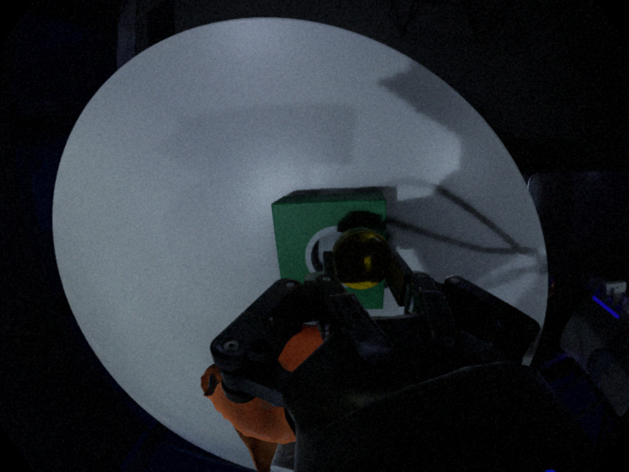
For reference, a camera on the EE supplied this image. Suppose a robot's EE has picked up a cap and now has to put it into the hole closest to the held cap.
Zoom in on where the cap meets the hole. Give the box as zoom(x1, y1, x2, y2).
zoom(290, 160, 440, 310)
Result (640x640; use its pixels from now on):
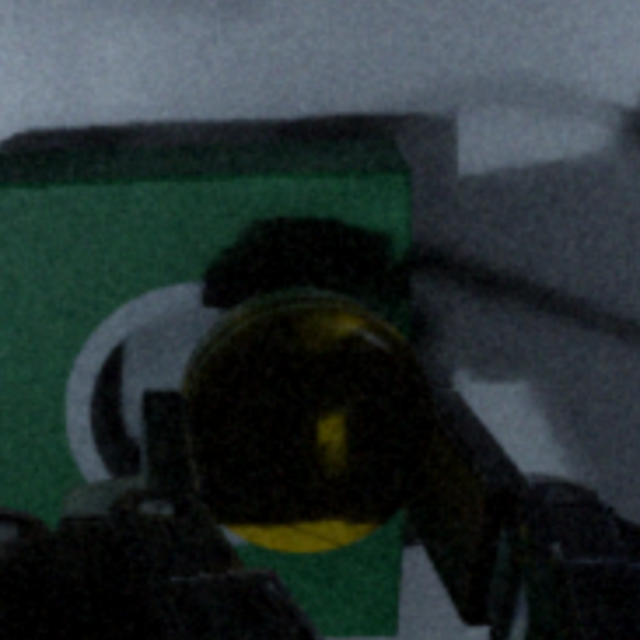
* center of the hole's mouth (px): (207, 421)
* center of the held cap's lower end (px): (298, 407)
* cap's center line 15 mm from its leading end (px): (311, 437)
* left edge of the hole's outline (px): (90, 408)
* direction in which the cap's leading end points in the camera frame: [0.03, -0.23, 0.97]
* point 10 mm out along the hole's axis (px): (202, 445)
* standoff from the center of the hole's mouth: 7.7 mm
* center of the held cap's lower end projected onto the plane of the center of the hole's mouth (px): (298, 389)

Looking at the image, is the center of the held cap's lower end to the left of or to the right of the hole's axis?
right

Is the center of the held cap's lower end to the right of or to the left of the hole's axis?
right

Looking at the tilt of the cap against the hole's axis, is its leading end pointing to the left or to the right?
left

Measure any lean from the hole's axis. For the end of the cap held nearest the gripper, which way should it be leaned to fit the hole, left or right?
left

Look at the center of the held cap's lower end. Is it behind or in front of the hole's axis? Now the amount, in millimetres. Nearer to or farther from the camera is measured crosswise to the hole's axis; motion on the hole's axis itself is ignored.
in front, 7.7 mm

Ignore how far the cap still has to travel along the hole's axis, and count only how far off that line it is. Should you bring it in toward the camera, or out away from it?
Out away from it

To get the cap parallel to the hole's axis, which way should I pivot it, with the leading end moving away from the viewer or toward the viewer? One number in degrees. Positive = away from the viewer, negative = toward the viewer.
-6

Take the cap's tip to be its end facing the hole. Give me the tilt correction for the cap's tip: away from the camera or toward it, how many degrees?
Toward the camera, 6°
